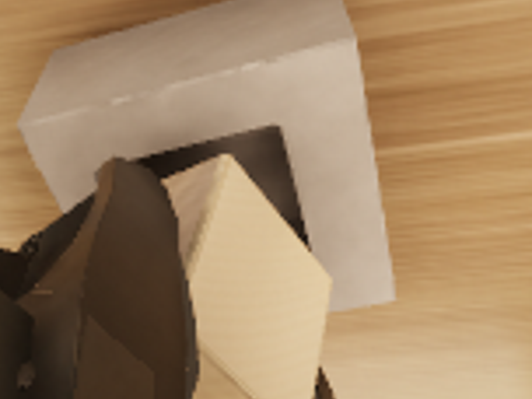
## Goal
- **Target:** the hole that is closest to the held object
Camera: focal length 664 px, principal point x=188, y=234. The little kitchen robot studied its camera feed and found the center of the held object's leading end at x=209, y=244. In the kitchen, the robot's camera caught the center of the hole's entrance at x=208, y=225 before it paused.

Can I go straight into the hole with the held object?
Not yet. Tilt the held object's tail end 13 deg right and 10 deg toward the camera, pivoting on its leading end. Turn it 20 deg clockwise, as seen from its tail end. Then push it straight in.
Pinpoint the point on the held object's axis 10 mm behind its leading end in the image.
x=194, y=291
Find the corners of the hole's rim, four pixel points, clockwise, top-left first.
x=86, y=169, x=279, y=122, x=317, y=276, x=152, y=307
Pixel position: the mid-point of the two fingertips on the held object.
x=171, y=311
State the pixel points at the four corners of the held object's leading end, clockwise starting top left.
x=87, y=208, x=229, y=150, x=336, y=281, x=196, y=313
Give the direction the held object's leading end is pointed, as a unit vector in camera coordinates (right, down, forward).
[0.26, -0.73, 0.63]
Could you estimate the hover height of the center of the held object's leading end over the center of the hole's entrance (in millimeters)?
4.5 mm
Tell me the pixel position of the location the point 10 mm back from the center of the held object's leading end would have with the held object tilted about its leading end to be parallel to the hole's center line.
x=208, y=285
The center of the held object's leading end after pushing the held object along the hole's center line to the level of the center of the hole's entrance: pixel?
x=210, y=227
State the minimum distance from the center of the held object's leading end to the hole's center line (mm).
0.5 mm
